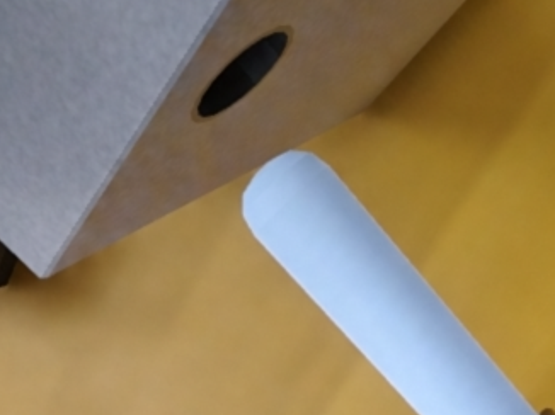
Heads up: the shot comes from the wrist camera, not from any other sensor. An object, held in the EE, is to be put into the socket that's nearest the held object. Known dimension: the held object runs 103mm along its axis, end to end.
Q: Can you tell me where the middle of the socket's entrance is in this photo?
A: (243, 75)
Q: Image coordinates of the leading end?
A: (263, 168)
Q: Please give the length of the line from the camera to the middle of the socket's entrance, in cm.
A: 11.9 cm
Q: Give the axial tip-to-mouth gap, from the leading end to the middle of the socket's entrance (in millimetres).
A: 11.9 mm
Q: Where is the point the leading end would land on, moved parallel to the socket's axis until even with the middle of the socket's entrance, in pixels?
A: (193, 87)
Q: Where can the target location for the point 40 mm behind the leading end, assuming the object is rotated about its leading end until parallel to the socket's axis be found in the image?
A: (462, 396)
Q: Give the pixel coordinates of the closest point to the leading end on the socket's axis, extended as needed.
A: (304, 149)
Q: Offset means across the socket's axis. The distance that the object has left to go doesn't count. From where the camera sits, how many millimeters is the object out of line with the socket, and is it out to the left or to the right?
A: 5.9 mm, to the left
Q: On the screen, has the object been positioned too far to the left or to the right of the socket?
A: It has been positioned too far to the left.
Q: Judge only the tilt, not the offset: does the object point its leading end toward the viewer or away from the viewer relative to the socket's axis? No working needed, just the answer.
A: toward
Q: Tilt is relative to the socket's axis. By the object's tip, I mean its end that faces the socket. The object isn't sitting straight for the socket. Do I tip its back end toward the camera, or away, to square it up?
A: Toward
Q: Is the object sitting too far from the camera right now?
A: No
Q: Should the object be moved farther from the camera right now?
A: Yes
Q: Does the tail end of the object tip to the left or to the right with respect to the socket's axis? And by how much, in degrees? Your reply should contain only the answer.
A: 0 deg
